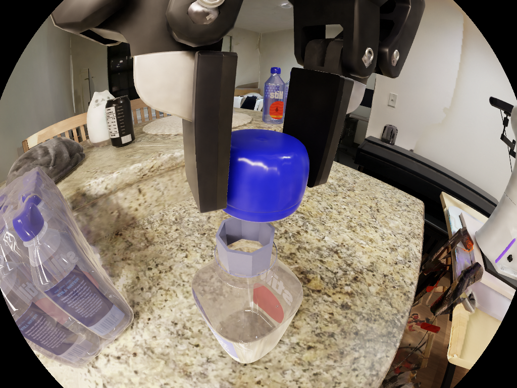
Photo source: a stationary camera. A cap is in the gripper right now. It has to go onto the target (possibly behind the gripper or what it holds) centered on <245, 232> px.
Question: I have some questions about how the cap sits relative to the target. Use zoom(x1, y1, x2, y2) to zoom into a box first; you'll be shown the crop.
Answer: zoom(170, 90, 410, 330)
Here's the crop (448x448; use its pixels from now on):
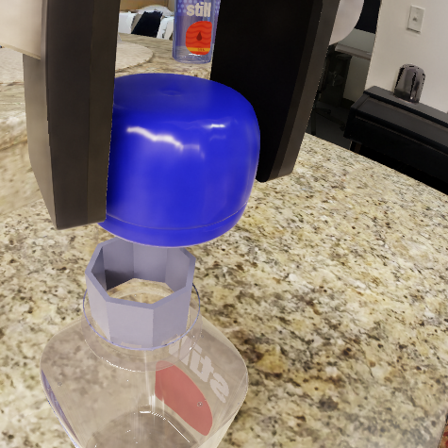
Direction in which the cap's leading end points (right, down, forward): [-0.07, 0.82, 0.56]
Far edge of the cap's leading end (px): (162, 156)
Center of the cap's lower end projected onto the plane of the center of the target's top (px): (159, 275)
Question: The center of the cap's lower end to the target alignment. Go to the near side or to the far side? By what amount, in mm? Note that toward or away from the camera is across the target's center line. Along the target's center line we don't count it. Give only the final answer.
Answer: 3.2 mm to the far side
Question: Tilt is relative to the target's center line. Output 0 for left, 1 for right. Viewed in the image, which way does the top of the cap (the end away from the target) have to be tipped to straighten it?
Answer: 0
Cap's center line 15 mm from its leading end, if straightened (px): (166, 121)
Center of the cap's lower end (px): (163, 195)
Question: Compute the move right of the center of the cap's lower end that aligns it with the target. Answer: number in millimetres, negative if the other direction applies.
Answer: -4.1
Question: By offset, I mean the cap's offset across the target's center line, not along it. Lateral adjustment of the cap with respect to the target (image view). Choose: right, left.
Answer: Left
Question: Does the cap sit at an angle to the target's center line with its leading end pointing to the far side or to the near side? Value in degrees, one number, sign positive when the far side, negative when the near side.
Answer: 1
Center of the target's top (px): (141, 265)
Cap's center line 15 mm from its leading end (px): (169, 122)
